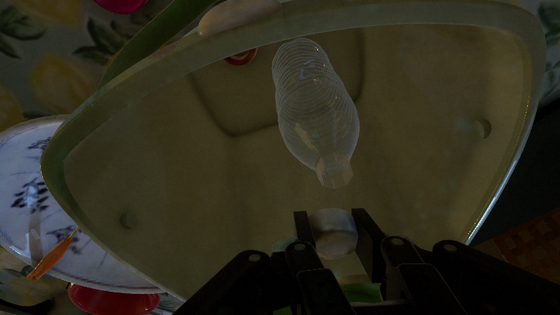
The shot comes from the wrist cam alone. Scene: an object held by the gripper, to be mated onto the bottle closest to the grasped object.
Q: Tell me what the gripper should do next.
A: Tilt the object's tail end 2° right, pivoting on its leading end. Move the object 1.19 cm right and 0.17 cm to the near side. Then push it straight on.

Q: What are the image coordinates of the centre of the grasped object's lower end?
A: (328, 223)

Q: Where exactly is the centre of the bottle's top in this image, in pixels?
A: (335, 175)

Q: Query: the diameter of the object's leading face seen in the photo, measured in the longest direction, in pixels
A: 51 px

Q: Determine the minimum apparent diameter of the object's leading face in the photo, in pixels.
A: 32 px

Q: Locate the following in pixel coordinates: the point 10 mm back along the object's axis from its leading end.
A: (331, 238)

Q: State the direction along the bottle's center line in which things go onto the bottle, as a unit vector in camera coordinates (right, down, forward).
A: [-0.07, -0.61, 0.79]

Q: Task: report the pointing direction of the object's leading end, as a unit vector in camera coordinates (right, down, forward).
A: [-0.04, -0.63, 0.78]

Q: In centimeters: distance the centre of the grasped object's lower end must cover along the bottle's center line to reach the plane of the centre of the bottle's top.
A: 3.40 cm

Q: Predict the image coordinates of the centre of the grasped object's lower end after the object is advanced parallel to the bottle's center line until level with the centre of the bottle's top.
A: (318, 182)

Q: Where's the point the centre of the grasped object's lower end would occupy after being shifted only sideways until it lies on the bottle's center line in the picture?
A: (349, 216)

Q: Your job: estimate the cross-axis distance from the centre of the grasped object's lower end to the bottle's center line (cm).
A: 1.20 cm
